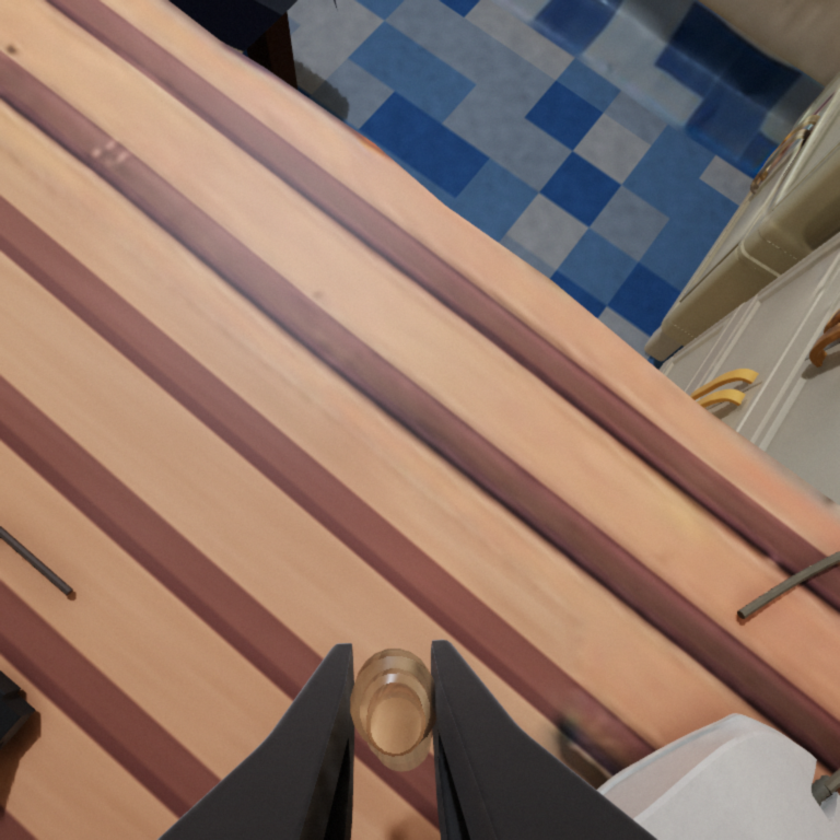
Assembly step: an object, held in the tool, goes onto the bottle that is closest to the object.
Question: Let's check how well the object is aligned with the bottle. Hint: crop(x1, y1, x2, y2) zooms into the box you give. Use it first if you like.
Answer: crop(280, 540, 550, 810)
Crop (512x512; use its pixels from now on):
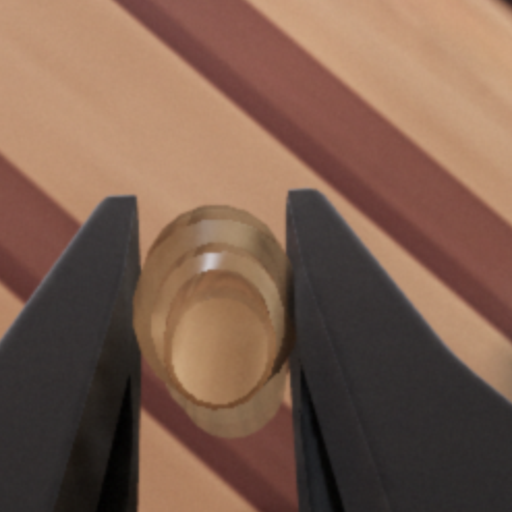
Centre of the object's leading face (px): (215, 283)
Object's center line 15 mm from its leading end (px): (217, 313)
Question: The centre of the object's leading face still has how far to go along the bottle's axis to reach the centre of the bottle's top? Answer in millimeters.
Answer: Unclear from nearly end-on: roughly 0 to 8 mm. A side view would settle it.
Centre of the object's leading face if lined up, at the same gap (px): (235, 392)
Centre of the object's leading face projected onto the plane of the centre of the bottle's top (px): (213, 274)
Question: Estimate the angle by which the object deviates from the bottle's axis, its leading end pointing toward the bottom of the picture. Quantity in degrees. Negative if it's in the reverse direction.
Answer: +2
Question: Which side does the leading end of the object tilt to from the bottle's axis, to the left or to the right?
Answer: Right
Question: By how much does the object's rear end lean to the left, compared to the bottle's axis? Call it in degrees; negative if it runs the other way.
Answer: +2
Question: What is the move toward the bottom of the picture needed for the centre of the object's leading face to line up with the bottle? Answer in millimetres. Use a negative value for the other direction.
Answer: +9.3
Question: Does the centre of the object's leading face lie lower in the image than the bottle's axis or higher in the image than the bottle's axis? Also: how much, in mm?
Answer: 9.3 mm higher
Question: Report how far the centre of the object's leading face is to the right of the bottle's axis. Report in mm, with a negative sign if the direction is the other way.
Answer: -1.9
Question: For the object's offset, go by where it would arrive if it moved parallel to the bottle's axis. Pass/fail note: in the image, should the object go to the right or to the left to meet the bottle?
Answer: To the right
